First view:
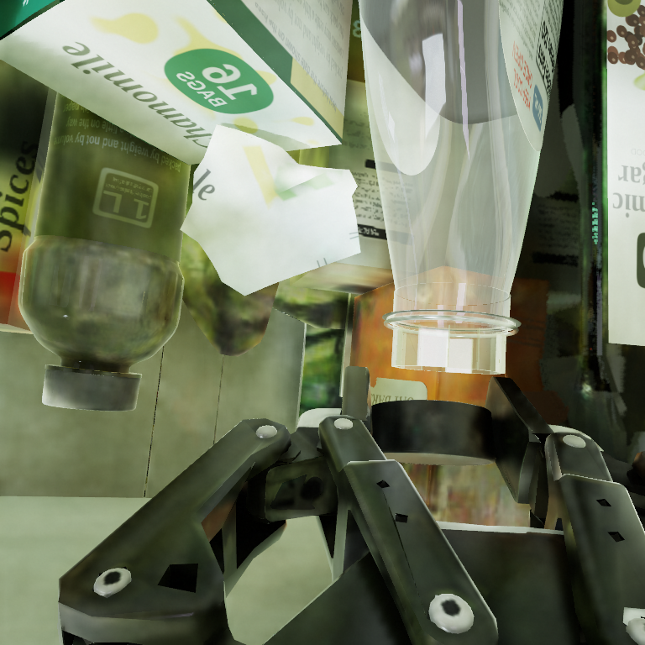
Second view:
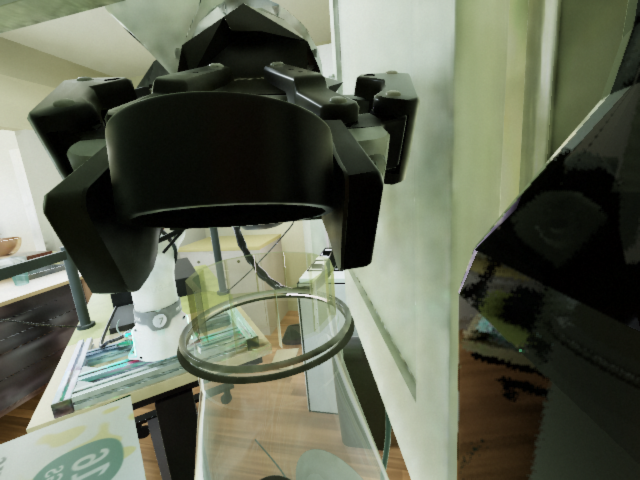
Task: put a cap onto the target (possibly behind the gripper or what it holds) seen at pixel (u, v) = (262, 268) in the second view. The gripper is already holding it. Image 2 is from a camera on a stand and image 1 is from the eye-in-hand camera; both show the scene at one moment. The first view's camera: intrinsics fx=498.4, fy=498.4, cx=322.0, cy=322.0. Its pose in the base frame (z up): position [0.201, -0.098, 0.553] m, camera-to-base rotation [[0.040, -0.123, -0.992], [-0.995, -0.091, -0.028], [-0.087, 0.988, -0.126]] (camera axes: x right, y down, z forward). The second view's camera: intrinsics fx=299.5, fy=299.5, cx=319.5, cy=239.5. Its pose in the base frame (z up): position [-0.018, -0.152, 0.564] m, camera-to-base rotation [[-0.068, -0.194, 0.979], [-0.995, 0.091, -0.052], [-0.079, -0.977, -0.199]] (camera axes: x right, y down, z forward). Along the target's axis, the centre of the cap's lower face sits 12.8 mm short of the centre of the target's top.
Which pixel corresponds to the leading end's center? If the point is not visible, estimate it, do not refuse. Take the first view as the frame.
(428, 410)
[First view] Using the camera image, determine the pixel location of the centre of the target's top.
(446, 370)
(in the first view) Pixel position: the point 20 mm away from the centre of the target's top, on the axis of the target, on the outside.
(442, 437)
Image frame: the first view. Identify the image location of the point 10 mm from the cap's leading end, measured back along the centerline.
(428, 442)
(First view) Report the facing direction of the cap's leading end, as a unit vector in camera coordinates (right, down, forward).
[0.05, -0.94, 0.33]
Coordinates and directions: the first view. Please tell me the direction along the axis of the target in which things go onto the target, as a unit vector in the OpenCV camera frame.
[0.09, -0.99, 0.13]
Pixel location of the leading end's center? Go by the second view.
(235, 220)
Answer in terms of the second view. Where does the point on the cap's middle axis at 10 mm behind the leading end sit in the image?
(232, 168)
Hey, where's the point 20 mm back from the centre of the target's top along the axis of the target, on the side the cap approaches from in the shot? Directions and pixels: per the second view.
(251, 180)
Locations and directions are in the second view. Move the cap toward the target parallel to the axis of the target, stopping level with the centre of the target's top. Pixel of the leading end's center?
(244, 282)
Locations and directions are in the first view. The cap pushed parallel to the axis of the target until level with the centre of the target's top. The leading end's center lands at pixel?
(430, 370)
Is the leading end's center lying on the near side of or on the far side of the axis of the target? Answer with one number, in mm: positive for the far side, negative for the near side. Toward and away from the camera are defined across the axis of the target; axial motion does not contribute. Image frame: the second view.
-9
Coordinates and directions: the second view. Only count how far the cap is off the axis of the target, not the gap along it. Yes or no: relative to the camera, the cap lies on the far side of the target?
No
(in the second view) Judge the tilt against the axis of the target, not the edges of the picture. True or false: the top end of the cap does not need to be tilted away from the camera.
True
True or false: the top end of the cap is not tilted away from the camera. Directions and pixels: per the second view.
False
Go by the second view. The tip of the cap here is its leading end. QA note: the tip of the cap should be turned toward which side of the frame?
Right
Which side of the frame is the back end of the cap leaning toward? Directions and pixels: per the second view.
Right
